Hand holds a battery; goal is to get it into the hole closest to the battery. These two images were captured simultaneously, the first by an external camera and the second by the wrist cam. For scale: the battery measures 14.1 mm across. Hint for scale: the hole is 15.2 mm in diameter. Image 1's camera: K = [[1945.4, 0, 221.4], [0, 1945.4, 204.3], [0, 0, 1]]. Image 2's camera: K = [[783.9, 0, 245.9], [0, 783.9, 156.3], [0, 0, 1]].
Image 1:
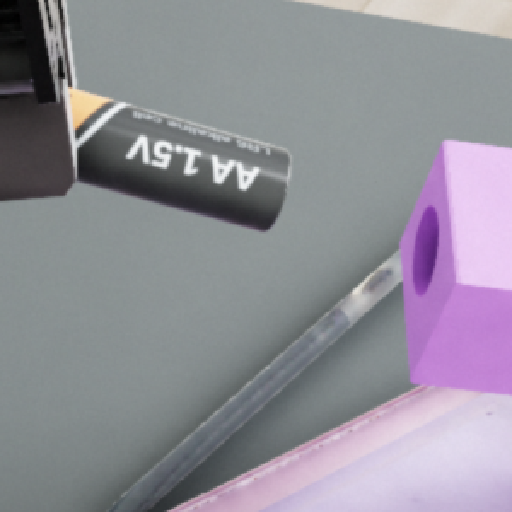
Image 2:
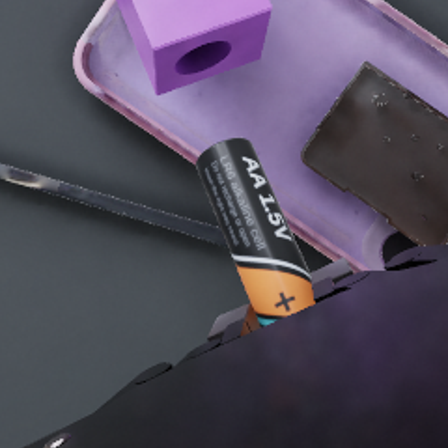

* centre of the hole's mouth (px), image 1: (425, 250)
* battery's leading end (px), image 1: (278, 191)
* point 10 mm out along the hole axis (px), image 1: (366, 243)
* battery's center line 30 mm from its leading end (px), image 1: (103, 143)
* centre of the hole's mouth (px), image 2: (203, 58)
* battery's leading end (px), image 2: (223, 152)
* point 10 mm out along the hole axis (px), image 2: (218, 93)
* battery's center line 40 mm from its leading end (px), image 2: (290, 310)
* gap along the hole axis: 25.5 mm
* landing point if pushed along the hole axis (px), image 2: (182, 59)
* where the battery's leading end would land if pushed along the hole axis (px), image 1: (428, 211)

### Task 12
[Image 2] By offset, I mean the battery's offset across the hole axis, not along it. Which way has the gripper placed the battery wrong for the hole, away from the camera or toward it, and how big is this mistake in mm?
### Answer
Toward the camera, 4.5 mm.

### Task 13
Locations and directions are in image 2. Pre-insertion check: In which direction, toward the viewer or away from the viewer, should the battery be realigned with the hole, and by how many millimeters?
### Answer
Away from the viewer, 4.5 mm

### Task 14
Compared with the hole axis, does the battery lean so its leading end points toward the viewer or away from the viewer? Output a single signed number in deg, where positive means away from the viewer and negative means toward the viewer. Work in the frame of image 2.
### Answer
9.7

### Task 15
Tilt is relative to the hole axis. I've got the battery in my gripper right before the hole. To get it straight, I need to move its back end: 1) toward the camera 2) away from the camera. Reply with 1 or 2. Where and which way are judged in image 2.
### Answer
2

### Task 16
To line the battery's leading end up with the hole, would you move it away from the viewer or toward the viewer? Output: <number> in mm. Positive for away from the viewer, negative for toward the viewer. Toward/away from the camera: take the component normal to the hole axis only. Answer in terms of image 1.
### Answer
-0.9

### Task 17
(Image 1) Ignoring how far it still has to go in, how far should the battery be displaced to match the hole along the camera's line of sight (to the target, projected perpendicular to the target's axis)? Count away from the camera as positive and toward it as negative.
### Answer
-0.9 mm
